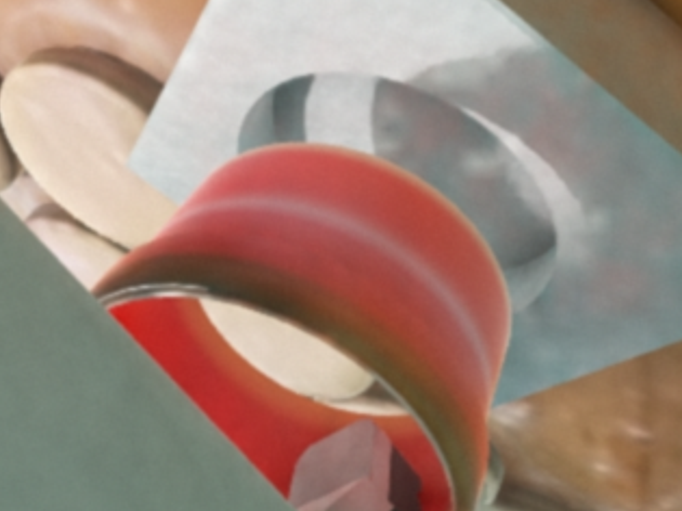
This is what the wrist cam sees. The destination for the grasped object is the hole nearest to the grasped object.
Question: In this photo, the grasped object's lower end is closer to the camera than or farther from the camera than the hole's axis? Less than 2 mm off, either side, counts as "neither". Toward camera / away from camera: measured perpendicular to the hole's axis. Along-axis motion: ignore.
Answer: neither

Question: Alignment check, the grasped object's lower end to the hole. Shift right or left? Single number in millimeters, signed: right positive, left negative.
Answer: 0.6

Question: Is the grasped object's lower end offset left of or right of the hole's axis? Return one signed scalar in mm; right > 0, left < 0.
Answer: -0.6

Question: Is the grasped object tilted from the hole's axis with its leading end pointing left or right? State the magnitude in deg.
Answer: Left, 1°

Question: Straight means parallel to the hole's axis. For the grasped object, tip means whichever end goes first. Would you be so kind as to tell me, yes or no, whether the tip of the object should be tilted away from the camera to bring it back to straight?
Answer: No

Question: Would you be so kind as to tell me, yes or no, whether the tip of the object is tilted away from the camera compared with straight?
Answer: Yes
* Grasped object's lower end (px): (336, 295)
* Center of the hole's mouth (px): (386, 214)
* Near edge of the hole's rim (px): (450, 103)
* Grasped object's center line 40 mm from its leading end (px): (249, 456)
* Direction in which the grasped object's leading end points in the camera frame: [0.36, -0.60, 0.72]
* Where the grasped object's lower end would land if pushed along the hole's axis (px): (384, 210)
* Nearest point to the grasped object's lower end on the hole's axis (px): (337, 299)
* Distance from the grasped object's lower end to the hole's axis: 1.0 mm
